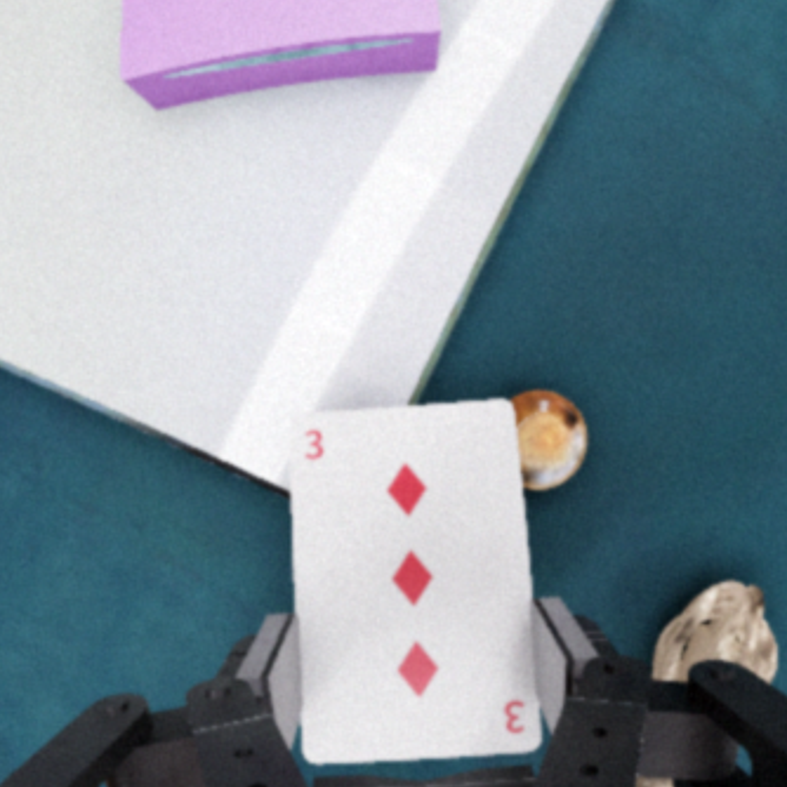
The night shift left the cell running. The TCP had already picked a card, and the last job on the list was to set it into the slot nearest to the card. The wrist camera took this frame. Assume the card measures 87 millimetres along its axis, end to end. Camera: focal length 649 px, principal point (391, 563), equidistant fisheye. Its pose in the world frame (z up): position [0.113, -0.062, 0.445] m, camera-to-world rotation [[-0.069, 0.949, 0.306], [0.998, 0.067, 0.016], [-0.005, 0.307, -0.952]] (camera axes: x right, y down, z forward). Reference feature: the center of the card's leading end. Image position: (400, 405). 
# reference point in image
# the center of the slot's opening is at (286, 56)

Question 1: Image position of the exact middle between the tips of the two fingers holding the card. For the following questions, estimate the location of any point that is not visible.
(415, 648)
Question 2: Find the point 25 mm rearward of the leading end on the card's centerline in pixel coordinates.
(407, 501)
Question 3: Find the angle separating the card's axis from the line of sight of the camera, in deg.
68
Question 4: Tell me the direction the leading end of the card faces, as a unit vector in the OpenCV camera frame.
[-0.06, -0.99, 0.14]
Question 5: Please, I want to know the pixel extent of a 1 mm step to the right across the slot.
3.8
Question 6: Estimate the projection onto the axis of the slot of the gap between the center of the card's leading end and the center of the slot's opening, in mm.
100
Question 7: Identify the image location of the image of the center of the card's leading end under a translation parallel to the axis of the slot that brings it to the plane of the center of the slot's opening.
(370, 42)
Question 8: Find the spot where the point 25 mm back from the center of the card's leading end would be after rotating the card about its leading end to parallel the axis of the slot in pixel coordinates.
(408, 501)
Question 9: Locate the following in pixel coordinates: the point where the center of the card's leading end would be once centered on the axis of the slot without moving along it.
(314, 412)
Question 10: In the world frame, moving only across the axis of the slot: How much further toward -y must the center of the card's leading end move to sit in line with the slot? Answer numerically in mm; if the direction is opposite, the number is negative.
22
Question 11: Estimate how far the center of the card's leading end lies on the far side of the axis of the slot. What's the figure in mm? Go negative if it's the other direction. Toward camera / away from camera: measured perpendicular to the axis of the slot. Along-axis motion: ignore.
-4
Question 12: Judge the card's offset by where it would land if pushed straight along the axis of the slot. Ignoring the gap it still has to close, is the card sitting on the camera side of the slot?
Yes
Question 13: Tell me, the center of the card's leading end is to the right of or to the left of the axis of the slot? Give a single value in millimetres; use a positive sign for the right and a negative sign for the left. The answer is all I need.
22
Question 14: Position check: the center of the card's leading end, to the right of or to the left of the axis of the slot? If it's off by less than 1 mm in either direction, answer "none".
Right
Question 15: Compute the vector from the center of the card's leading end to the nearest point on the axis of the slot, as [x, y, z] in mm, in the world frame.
[3.3, -22.2, -2.6]
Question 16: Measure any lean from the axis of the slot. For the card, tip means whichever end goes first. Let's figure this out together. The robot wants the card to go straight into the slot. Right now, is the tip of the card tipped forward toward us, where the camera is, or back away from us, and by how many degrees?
Back away from us, 26 degrees.
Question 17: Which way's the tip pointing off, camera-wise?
Away from the camera.
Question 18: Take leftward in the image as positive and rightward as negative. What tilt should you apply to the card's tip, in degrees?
2°
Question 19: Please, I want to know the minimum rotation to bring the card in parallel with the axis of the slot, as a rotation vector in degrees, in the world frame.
[-4, 25, 1]
